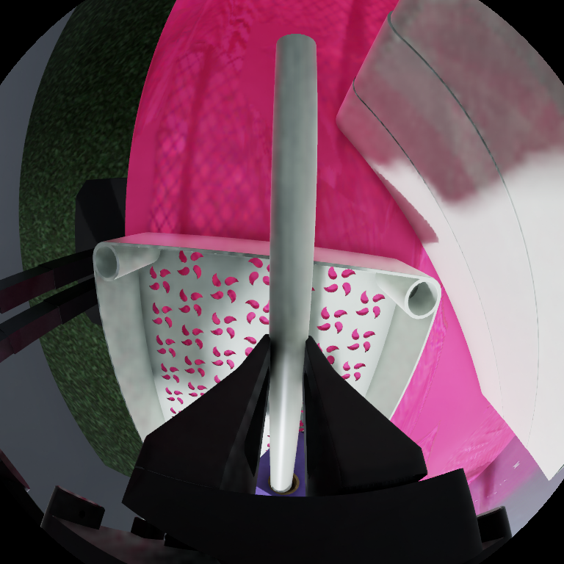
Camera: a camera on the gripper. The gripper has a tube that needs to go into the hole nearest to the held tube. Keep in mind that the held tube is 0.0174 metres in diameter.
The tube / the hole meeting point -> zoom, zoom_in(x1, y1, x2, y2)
zoom_in(220, 430, 320, 530)
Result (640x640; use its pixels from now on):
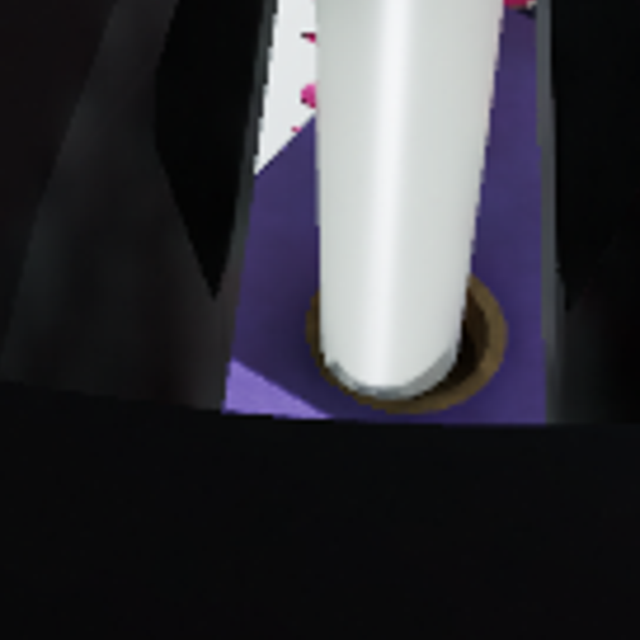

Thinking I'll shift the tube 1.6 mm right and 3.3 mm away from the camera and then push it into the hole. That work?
Not yet. Tilt the tube's tail end 5° right, pivoting on its leading end. Then make that move, and slide it straight in.

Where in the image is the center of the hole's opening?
[406, 330]

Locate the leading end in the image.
[389, 343]

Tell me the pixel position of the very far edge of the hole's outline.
[424, 267]

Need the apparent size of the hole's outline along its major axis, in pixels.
166 px

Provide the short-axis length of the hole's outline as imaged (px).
133 px

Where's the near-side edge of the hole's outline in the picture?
[387, 396]

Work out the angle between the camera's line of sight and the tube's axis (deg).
25°

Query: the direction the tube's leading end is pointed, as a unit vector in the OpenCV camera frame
[-0.02, 0.96, 0.28]

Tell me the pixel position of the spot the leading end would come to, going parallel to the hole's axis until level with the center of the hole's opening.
[388, 347]

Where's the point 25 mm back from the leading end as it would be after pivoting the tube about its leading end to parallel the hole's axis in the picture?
[411, 265]
